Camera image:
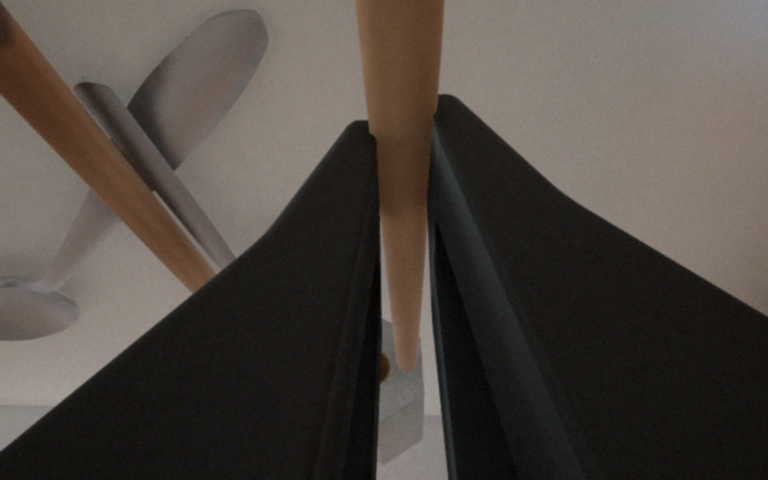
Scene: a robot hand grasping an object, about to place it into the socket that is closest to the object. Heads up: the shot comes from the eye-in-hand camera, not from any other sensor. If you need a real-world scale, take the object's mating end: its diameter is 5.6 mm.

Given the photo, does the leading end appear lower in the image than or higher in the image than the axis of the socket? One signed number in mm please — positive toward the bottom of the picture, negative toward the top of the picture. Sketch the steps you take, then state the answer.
Leading end at (406, 362), socket at (371, 367)
Gap along the axis ≈ 11.0 mm
Pushed straight in, it lands at (407, 374)
Its miss has a component of 7.5 px toward the bottom of the picture
Scale that way ≈ 4.14 px/mm
Offset = 7.5 / 4.14 = 1.8 mm
=> +1.8

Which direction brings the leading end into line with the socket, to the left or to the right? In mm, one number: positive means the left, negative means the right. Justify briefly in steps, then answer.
Leading end at (406, 362), socket at (371, 367)
Gap along the axis ≈ 11.0 mm
Pushed straight in, it lands at (407, 374)
Its miss has a component of 36.3 px to the right
Scale that way ≈ 4.21 px/mm
Offset = 36.3 / 4.21 = 8.6 mm
=> +8.6

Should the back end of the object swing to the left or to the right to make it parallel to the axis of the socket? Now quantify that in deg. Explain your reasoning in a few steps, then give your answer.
Leading end at (406, 362)
50 mm back along its center line: (405, 279)
If it were straight, that would be at (402, 281)
The difference has a component of 2.4 px to the right
At about 6.12 px/mm, that's 2.4 / 6.12 = 0.4 mm
Its back end leans asin(0.4 / 50) = 0° that way
=> 0°

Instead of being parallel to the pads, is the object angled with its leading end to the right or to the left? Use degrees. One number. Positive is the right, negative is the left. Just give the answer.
+1

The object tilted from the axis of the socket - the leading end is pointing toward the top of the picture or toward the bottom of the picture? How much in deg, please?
0°

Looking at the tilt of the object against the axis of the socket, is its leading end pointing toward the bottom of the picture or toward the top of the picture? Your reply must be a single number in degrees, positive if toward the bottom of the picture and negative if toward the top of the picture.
0

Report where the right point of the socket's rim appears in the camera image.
(388, 367)

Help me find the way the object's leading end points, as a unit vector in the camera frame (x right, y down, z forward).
[0.03, 0.42, 0.91]

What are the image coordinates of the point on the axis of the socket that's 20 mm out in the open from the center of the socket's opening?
(365, 343)

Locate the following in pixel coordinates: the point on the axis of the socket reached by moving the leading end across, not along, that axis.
(368, 354)
